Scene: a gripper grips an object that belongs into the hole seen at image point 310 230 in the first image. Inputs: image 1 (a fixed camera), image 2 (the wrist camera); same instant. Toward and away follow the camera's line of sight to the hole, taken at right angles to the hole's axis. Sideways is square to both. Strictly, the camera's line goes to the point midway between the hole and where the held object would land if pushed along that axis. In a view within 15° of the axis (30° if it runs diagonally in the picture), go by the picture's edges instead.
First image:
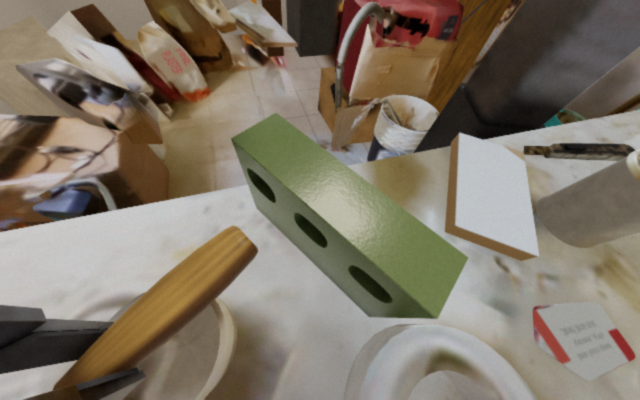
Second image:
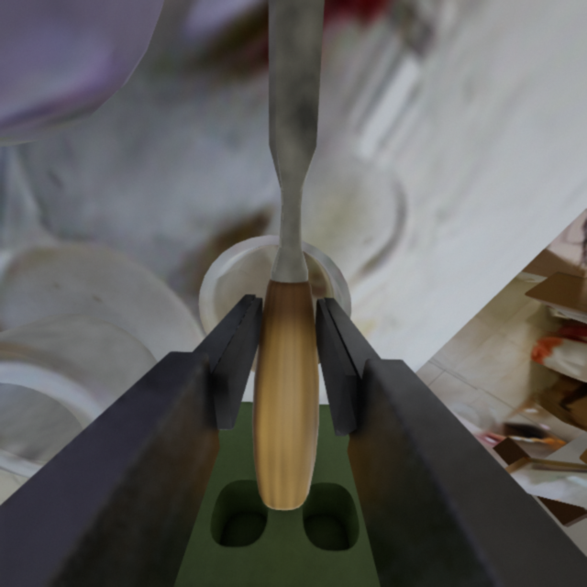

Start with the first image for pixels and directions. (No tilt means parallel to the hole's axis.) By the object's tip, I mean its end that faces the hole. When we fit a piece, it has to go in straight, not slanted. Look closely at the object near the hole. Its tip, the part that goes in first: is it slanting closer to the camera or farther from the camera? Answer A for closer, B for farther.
A
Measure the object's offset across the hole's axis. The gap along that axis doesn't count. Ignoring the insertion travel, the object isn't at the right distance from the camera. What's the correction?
Bring it closer to the camera.
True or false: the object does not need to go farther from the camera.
True
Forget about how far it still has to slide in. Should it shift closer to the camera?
Yes
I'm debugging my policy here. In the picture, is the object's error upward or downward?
Upward
